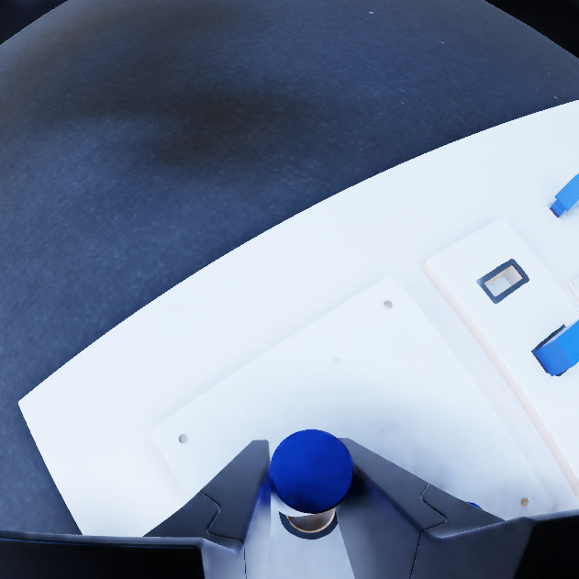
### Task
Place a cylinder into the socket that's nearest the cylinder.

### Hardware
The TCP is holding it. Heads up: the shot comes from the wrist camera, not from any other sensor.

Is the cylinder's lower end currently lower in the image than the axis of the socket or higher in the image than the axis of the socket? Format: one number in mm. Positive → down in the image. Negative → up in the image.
-6.1
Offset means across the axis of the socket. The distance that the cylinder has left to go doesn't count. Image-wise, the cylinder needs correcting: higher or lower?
Lower
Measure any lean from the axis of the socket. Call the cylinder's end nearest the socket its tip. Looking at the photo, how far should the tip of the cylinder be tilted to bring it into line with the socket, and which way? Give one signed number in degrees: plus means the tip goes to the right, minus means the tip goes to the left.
4°
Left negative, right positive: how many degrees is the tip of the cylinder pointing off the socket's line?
-4°
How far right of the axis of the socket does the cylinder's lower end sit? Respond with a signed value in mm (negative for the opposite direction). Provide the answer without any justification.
-5.0
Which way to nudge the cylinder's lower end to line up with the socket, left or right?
right
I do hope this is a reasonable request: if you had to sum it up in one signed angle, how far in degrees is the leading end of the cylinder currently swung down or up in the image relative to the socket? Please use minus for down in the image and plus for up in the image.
-4°
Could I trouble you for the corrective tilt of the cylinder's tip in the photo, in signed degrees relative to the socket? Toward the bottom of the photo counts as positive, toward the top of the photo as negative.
-4°
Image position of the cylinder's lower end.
(295, 489)
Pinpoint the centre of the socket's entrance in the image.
(310, 508)
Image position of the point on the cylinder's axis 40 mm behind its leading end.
(307, 475)
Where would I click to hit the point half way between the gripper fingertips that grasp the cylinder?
(293, 459)
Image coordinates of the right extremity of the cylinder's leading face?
(322, 489)
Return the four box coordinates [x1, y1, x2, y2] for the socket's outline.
[285, 482, 335, 532]
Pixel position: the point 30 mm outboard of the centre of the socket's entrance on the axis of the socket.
(313, 512)
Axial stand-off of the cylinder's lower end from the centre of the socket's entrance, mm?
Can't tell exactly from nearly end-on: about 5 to 21 mm. A side view would help.
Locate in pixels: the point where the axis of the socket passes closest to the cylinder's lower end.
(312, 510)
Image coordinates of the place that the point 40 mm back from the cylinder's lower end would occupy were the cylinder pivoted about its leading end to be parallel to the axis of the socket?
(294, 489)
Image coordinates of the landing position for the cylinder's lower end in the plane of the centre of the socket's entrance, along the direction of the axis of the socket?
(295, 490)
